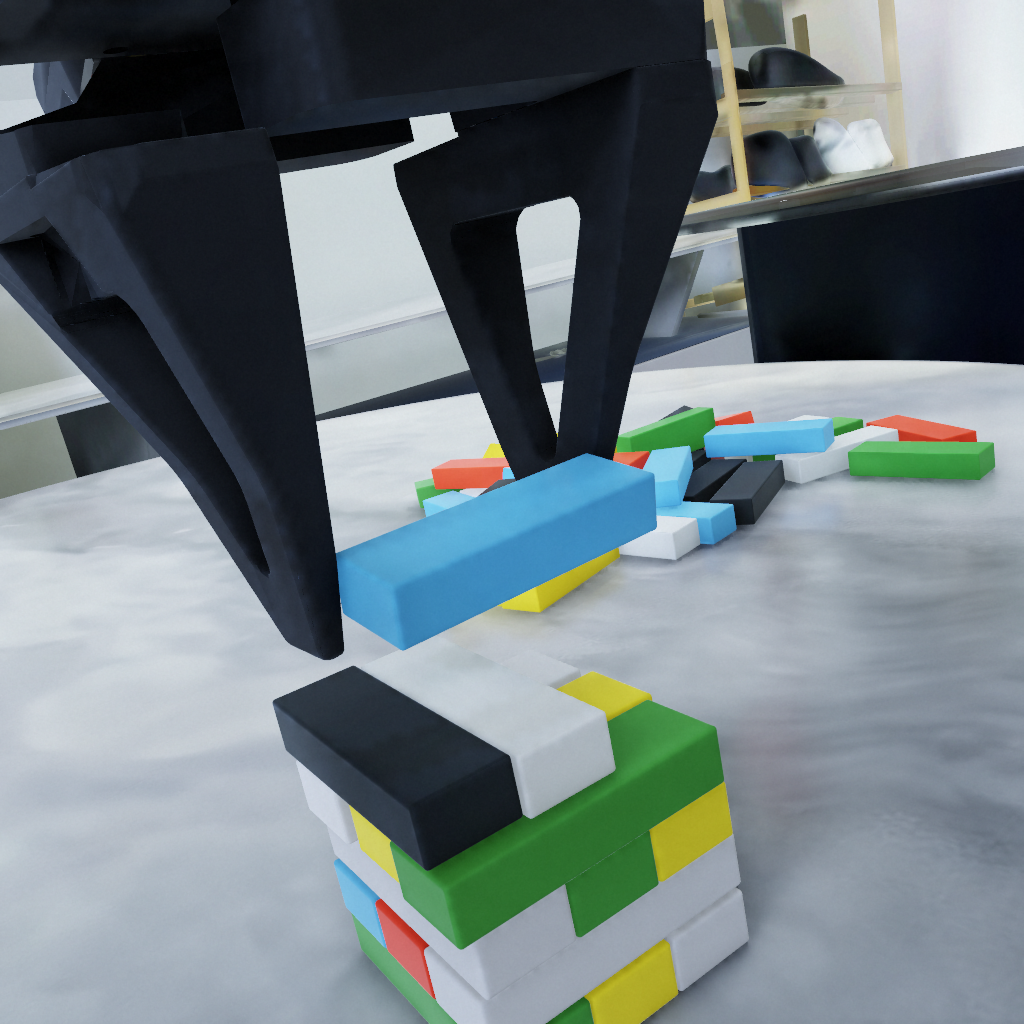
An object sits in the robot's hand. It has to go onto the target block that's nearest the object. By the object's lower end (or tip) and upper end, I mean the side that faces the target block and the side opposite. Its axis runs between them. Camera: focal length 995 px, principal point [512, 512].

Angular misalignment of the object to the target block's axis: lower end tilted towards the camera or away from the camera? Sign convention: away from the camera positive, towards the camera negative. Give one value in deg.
+7.6
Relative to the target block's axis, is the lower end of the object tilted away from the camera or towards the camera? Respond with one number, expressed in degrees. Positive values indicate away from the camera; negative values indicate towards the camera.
+7.6
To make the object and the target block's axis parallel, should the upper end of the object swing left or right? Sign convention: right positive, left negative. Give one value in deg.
-4.8
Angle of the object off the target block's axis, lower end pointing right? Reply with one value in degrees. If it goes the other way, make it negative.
-4.8
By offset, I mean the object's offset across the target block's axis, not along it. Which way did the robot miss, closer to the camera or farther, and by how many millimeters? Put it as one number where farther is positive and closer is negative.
-7 mm
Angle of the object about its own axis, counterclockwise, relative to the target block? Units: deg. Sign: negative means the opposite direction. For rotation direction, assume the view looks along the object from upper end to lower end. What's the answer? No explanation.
+2.8
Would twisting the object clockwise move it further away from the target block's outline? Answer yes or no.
No
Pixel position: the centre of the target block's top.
[579, 703]
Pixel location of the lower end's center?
[508, 570]
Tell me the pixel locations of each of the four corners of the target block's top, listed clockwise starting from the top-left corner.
[505, 713], [591, 668], [654, 692], [564, 742]
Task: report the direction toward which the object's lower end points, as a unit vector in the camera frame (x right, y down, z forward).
[0.10, 0.91, 0.39]
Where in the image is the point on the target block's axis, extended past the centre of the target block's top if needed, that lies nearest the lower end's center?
[548, 547]
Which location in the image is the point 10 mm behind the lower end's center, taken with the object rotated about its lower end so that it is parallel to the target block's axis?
[496, 509]
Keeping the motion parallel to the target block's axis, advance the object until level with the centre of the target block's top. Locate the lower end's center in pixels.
[542, 731]
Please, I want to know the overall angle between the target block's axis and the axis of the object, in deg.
9.0 degrees
